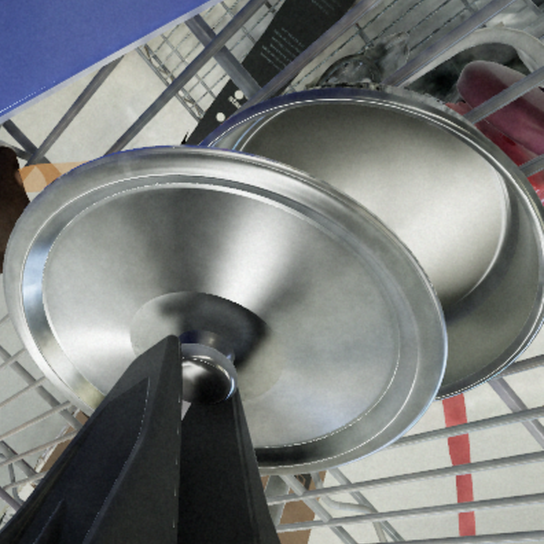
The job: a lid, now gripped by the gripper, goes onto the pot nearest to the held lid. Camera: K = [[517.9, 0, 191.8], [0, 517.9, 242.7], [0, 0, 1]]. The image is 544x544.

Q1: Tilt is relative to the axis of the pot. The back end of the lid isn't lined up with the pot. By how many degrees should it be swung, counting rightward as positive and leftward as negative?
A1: -10°
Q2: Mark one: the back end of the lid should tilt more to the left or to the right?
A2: left
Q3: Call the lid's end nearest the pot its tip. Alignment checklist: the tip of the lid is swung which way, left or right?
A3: left
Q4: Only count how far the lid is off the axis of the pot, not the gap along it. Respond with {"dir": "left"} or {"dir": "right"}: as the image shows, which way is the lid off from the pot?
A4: {"dir": "left"}
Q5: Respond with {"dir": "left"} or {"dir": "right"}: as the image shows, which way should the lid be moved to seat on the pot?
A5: {"dir": "right"}
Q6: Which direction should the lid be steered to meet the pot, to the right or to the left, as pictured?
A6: It should be steered to the right.
